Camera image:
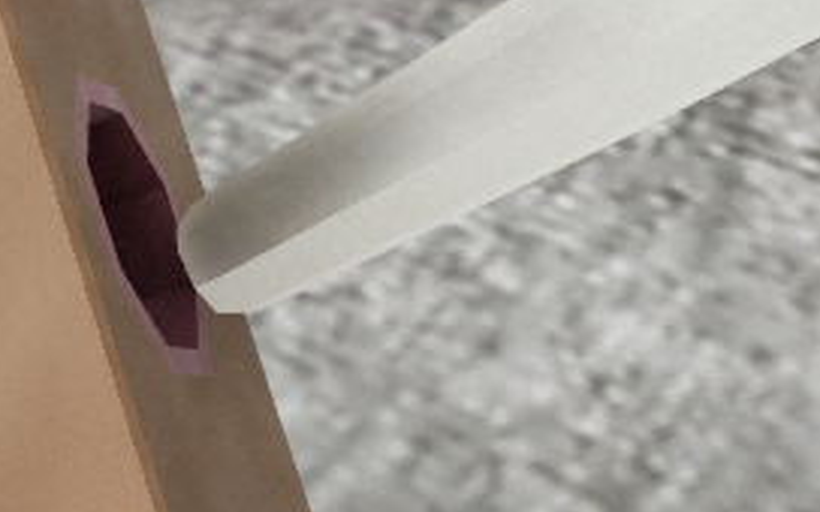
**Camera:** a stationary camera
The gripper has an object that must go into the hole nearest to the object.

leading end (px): (204,269)
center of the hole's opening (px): (143,225)
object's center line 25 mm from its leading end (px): (570,64)
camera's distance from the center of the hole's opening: 15.2 cm
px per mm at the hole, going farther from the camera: 4.5
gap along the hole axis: 1.7 mm
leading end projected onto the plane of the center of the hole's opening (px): (179,279)
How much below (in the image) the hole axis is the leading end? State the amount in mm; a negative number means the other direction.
+3.6
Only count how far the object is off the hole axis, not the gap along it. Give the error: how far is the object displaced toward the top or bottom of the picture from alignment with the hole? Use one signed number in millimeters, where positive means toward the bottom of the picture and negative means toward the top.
+3.6 mm
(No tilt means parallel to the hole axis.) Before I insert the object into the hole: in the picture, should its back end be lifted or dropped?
Dropped
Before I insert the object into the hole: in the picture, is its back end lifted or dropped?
Lifted
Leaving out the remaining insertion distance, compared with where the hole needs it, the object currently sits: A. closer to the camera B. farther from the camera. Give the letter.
B
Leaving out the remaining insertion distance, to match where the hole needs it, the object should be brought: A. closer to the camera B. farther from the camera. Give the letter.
A
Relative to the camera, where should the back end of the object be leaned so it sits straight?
Away from the camera
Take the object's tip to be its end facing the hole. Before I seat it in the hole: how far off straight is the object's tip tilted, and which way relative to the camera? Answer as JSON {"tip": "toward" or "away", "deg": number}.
{"tip": "away", "deg": 6}
